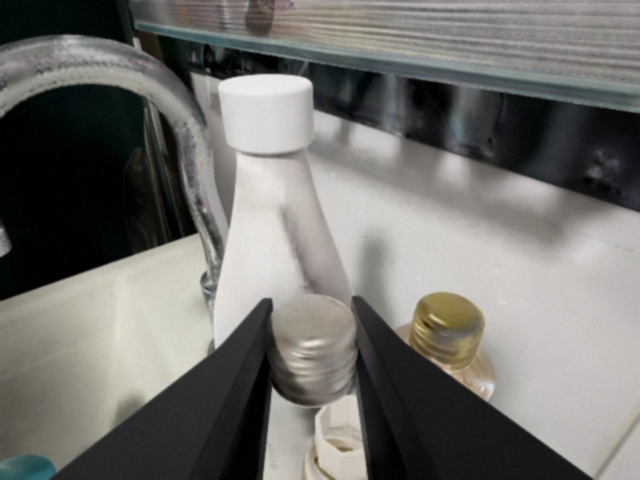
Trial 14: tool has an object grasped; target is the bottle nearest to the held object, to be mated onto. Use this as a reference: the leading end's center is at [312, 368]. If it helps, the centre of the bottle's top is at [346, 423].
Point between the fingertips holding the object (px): [312, 311]
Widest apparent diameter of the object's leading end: 87 px
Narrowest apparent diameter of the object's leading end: 72 px
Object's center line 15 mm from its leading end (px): [312, 332]
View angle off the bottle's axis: 30°
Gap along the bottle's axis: 18.7 mm
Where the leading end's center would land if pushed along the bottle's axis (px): [313, 404]
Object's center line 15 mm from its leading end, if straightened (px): [311, 333]
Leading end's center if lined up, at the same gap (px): [349, 386]
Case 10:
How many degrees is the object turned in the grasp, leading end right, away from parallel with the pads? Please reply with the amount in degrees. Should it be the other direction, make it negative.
-2
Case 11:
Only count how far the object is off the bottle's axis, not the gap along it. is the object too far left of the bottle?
yes
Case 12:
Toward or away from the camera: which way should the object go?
Toward the camera
